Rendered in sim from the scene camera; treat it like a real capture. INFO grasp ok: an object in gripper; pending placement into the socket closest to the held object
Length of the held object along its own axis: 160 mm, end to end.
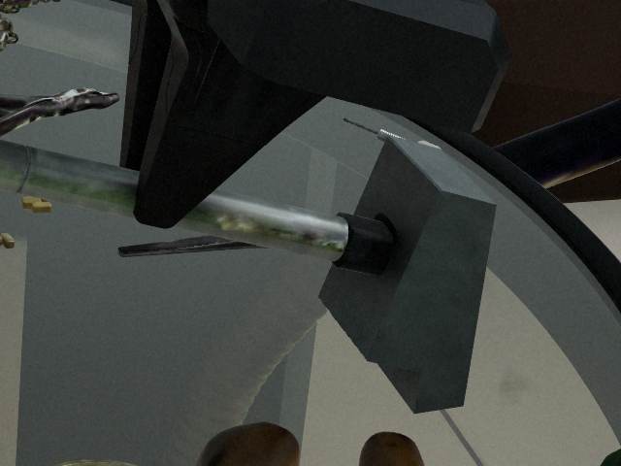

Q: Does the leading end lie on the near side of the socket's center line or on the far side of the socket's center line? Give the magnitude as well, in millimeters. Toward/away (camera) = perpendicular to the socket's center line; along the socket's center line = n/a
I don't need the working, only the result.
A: Near side, 6.3 mm
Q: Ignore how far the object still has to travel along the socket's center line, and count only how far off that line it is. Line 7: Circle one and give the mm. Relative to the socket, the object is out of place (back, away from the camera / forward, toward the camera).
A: Forward, toward the camera, 6.3 mm
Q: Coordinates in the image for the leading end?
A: [381, 249]
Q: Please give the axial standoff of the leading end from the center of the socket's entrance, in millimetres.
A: 2.4 mm
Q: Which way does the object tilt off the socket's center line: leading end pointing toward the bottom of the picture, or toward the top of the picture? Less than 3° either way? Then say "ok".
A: ok
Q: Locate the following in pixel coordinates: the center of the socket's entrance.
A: [378, 245]
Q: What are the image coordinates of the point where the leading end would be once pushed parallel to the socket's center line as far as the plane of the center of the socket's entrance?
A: [388, 250]
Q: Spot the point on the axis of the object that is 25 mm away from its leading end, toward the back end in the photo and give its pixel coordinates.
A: [304, 232]
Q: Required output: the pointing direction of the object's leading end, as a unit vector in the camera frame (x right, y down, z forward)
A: [0.87, 0.19, 0.46]
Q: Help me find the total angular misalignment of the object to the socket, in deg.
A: 1.2°
